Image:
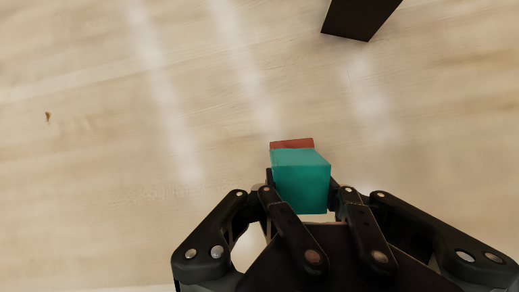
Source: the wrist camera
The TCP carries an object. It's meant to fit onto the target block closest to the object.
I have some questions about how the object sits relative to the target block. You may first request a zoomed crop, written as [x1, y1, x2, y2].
[240, 110, 340, 210]
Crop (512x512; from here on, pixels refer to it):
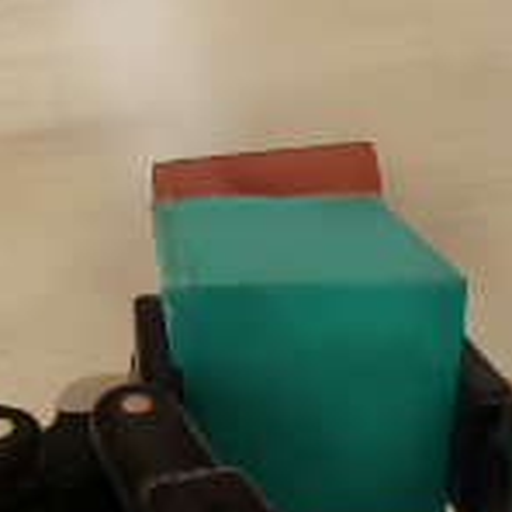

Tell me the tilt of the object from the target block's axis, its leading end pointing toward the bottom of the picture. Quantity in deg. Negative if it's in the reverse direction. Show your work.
Leading end at [262, 299]
30 mm back along its center line: [292, 367]
If it were straight, that would be at [273, 320]
The difference has a component of 48.2 px toward the bottom of the picture
At about 5.85 px/mm, that's 48.2 / 5.85 = 8.2 mm
Its tail end leans asin(8.2 / 30) = 16° that way, so its leading end points toward the top of the picture
Answer: -16

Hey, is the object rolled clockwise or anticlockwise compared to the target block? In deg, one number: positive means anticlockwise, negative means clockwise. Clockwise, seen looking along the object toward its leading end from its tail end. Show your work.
Across its leading end, its midline runs from [151, 302] to [373, 296]
Matched to the target block, that would run from [152, 310] to [373, 288]
So it's rolled about 5° clockwise
Answer: -5

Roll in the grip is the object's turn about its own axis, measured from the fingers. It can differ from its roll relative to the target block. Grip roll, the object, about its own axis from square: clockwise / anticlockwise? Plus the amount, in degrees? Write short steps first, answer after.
Across its leading end, its midline runs from [151, 302] to [373, 296]
Square in the fingers, that would run from [151, 298] to [373, 300]
So it's rolled about 2° anticlockwise
Answer: 2° anticlockwise

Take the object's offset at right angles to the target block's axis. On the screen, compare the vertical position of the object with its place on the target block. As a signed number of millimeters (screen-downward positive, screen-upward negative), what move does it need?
-6.5 mm

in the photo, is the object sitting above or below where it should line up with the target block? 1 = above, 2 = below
2

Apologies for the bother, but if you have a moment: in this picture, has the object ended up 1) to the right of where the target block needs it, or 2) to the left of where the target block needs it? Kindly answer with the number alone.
2

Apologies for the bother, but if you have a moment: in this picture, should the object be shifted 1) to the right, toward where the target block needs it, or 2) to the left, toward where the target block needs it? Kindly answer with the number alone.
1

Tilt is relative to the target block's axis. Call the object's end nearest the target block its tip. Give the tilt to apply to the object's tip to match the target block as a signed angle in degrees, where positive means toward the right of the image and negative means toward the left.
+6°

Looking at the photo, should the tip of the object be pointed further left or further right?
It should be pointed further right.

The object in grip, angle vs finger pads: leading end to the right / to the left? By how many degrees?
0°
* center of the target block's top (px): [272, 262]
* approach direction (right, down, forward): [0.12, 0.01, 0.99]
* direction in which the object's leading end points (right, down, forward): [0.01, -0.26, 0.96]
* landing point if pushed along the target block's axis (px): [258, 291]
